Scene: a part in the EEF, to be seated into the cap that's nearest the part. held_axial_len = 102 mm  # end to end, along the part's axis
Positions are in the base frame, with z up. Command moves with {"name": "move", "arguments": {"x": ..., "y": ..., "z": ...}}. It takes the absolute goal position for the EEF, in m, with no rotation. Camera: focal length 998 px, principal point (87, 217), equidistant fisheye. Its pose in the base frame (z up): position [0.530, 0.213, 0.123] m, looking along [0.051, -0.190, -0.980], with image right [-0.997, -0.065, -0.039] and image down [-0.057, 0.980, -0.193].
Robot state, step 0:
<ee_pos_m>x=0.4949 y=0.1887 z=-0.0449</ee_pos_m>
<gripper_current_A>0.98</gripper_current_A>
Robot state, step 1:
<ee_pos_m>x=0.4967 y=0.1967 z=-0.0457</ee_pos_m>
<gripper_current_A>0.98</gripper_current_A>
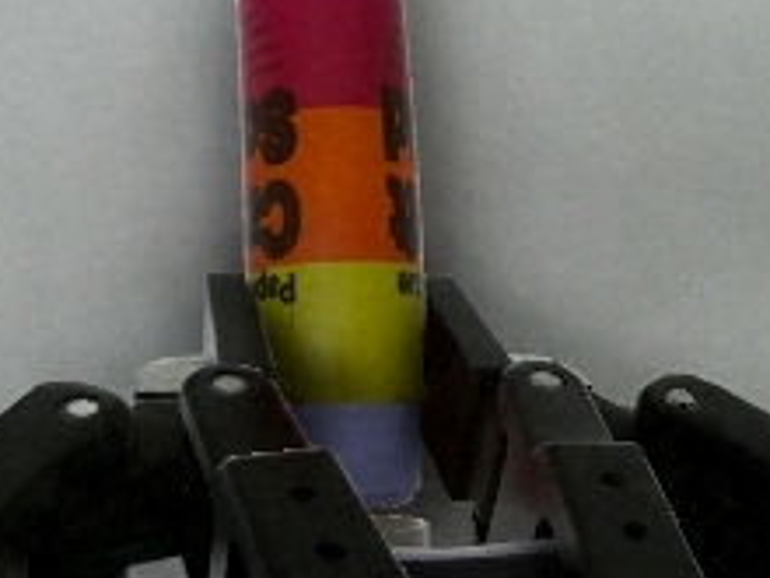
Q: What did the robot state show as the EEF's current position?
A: x=0.4967 y=0.1967 z=-0.0457
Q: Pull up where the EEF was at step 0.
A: x=0.4949 y=0.1887 z=-0.0449
